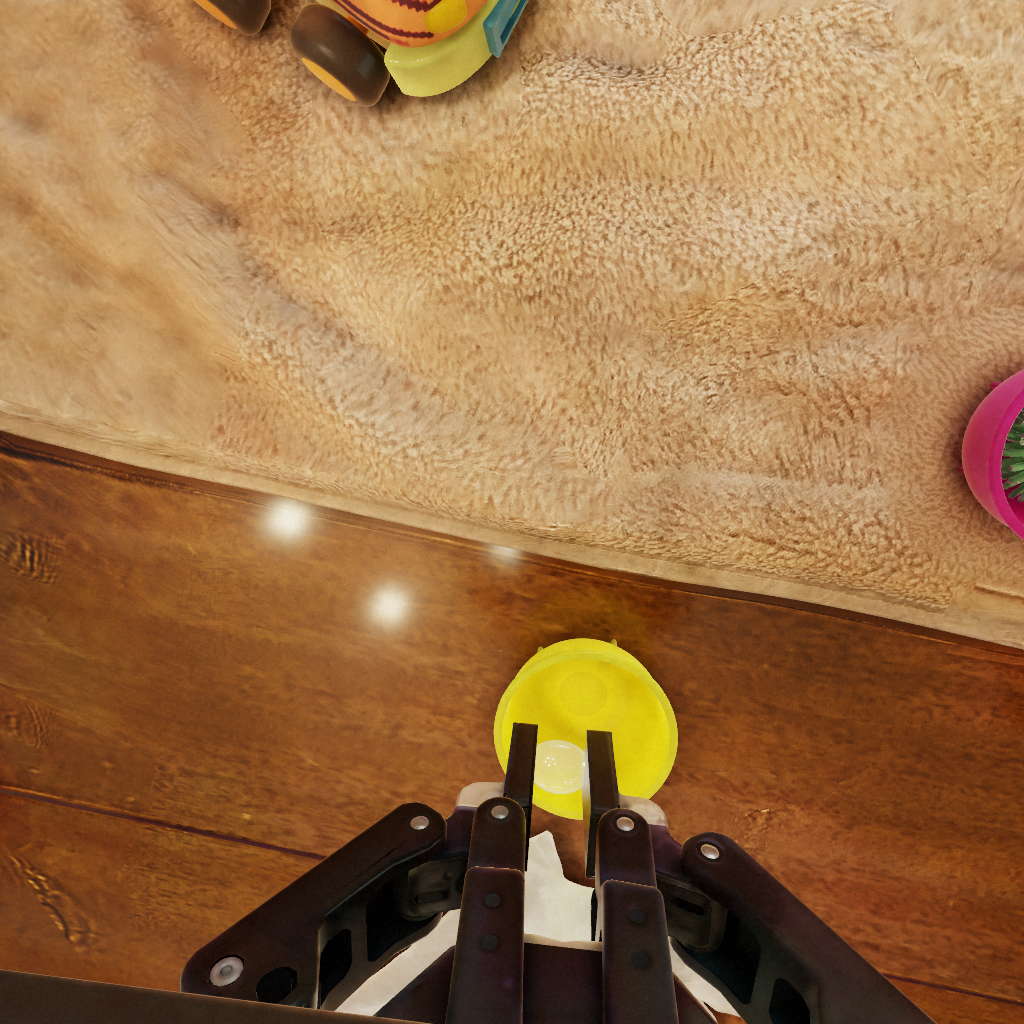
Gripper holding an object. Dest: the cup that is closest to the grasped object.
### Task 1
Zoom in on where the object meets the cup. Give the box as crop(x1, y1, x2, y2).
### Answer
crop(360, 500, 800, 940)
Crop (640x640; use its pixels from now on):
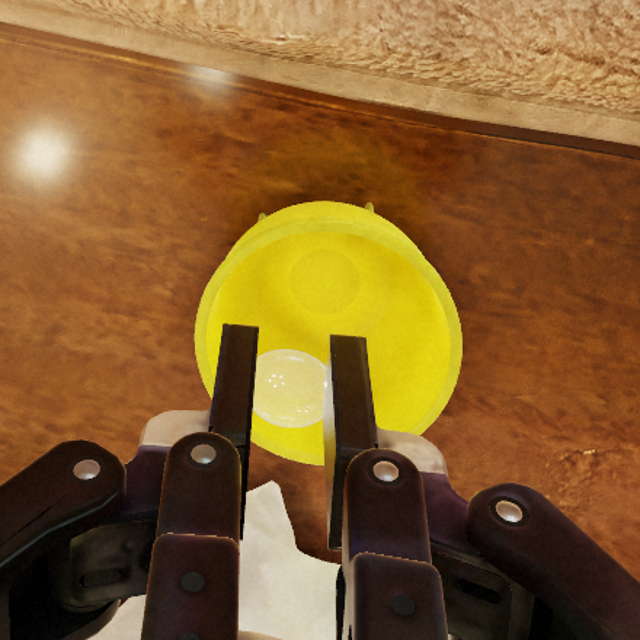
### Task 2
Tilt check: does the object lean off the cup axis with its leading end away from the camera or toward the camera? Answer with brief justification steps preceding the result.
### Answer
Leading end at (289, 378)
10 mm back along its center line: (288, 415)
If it were straight, that would be at (288, 405)
The difference has a component of 11.0 px away from the camera
At about 4.51 px/mm, that's 11.0 / 4.51 = 2.4 mm
Its rear end leans asin(2.4 / 10) = 14° that way, so its leading end points toward the camera
So: toward
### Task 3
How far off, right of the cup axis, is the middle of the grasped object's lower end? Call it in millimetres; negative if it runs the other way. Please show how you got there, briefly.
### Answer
Leading end at (289, 378), cup at (326, 347)
Gap along the axis ≈ 13.6 mm
Pushed straight in, it lands at (291, 344)
Its miss has a component of 35.8 px left
Scale that way ≈ 4.46 px/mm
Offset = 35.8 / 4.46 = 8.0 mm
So: -8.0
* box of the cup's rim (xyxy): [205, 232, 450, 456]
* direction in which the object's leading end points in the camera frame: [0.09, -0.41, 0.91]
